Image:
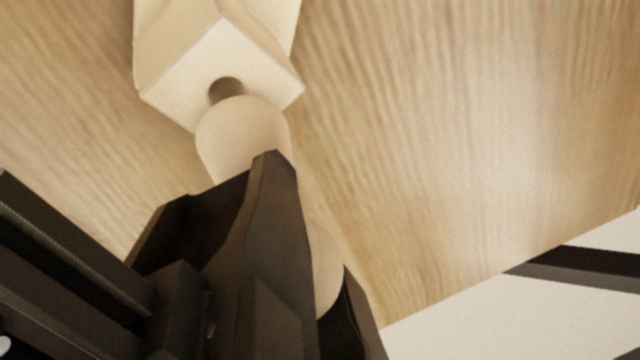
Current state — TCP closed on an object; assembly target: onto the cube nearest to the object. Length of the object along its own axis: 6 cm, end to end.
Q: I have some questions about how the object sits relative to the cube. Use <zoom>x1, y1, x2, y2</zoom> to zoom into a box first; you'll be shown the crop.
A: <zoom>10, 0, 360, 350</zoom>
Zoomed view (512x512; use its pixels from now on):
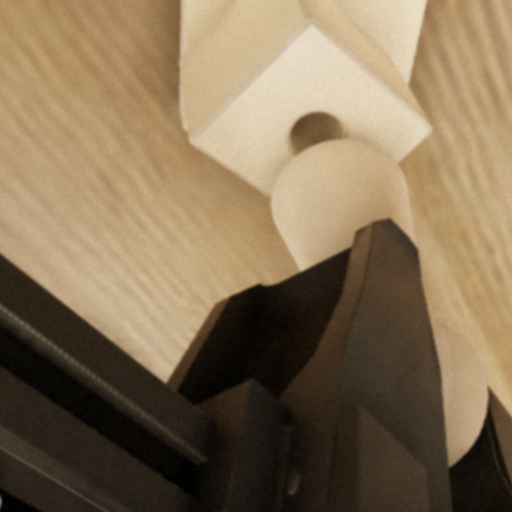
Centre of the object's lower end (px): (340, 200)
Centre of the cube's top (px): (317, 137)
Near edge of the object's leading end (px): (320, 141)
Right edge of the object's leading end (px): (405, 179)
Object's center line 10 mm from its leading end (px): (350, 229)
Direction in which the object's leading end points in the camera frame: [-0.28, -0.55, 0.78]
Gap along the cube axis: 3.5 mm
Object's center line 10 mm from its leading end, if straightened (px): (352, 234)
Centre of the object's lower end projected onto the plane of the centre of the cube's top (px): (336, 189)

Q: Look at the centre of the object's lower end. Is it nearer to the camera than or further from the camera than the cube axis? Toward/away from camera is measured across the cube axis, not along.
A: Further

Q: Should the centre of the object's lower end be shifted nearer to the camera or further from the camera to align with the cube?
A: Nearer

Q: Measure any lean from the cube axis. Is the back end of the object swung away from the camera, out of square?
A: No

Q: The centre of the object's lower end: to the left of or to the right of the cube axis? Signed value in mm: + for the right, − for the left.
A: +0.2

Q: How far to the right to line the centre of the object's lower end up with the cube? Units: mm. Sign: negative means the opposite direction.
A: -0.2
